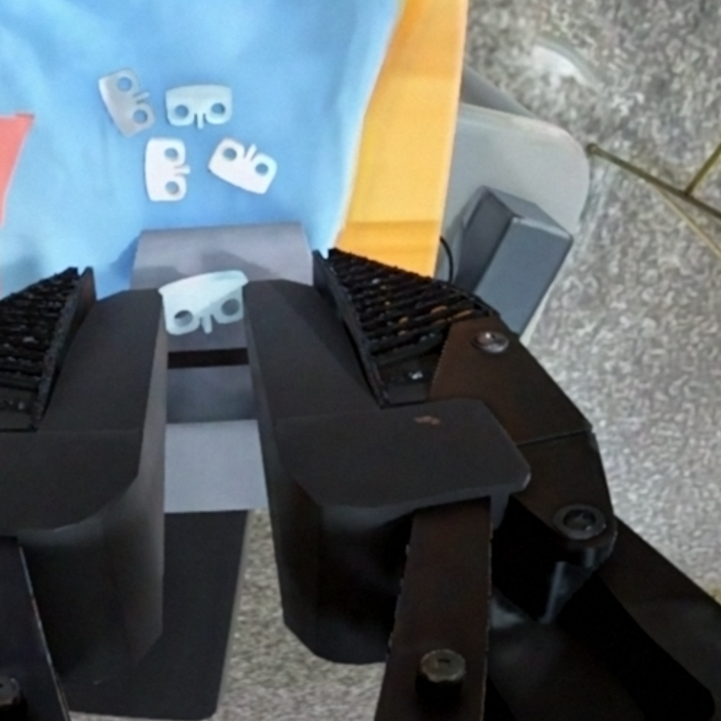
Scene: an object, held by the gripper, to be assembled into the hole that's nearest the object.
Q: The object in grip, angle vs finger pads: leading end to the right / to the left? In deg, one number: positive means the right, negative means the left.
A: 0
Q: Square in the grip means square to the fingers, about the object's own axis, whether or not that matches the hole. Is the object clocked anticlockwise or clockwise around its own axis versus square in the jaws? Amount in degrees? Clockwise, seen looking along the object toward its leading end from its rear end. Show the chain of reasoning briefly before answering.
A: Across its leading end, its midline runs from (174, 335) to (237, 320)
Square in the fingers, that would run from (173, 330) to (238, 325)
So it's rolled about 15° anticlockwise
Answer: anticlockwise, 15 degrees
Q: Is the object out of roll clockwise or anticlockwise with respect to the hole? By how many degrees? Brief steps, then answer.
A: Across its leading end, its midline runs from (174, 335) to (237, 320)
Matched to the hole, that would run from (173, 329) to (239, 326)
So it's rolled about 17° anticlockwise
Answer: anticlockwise, 17 degrees
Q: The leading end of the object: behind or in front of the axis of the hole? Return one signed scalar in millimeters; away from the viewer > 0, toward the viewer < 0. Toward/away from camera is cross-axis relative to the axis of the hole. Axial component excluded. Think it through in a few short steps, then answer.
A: Leading end at (206, 328), hole at (199, 358)
Gap along the axis ≈ 8.0 mm
Pushed straight in, it lands at (208, 358)
Its miss has a component of 0.7 px toward the viewer
Scale that way ≈ 2.63 px/mm
Offset = 0.7 / 2.63 = 0.3 mm
Answer: -0.3
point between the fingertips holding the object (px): (204, 305)
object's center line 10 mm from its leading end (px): (203, 288)
